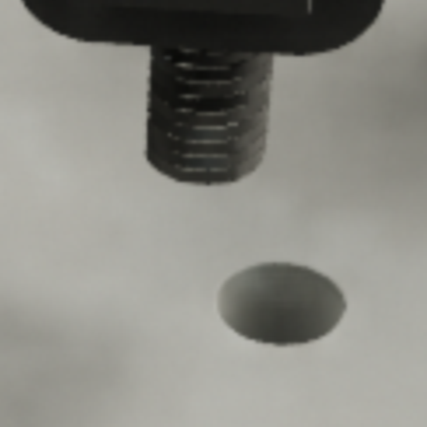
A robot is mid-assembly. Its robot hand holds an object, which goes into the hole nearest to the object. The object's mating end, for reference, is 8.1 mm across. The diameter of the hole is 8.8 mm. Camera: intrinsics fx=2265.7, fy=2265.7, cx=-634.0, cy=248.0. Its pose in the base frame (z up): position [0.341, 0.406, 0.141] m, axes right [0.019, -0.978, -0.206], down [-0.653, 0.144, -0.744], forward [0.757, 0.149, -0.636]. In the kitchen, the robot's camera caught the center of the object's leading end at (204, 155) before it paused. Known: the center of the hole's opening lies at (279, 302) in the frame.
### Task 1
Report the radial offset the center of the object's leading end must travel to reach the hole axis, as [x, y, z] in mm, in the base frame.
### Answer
[-1.7, -5.5, 0.0]
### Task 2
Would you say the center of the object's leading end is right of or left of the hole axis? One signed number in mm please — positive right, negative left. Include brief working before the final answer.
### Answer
Leading end at (204, 155), hole at (279, 302)
Gap along the axis ≈ 14.2 mm
Pushed straight in, it lands at (199, 297)
Its miss has a component of 80.4 px left
Scale that way ≈ 14.04 px/mm
Offset = 80.4 / 14.04 = 5.7 mm
Answer: -5.7
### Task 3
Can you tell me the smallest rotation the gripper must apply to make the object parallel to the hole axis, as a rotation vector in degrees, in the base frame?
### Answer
[-1, -1, 0]
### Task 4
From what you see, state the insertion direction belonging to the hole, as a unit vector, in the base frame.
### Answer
[0.00, 0.00, -1.00]
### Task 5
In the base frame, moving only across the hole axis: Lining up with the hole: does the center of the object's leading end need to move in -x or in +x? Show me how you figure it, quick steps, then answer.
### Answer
Move right ≈ 5.7 mm, along [-0.29, -0.96, 0.00]
Move away from the camera ≈ 0.0 mm, along [0.96, -0.29, 0.00]
x: 5.7 × -0.29 + 0.0 × 0.96 = -1.7 mm
Answer: -x
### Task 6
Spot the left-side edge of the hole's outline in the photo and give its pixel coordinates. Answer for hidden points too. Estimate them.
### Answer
(216, 298)
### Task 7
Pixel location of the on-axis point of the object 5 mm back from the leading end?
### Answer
(208, 100)
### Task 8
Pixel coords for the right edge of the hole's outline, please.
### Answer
(343, 305)
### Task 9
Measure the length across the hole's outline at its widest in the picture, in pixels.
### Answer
126 px
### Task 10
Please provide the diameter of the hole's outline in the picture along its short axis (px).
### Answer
80 px
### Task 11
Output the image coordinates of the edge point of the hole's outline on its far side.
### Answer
(281, 262)
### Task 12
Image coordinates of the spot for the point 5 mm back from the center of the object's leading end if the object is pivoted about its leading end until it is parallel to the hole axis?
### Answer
(207, 101)
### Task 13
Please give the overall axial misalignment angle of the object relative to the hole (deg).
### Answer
2 deg
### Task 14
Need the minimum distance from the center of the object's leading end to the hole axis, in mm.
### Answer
5.7 mm
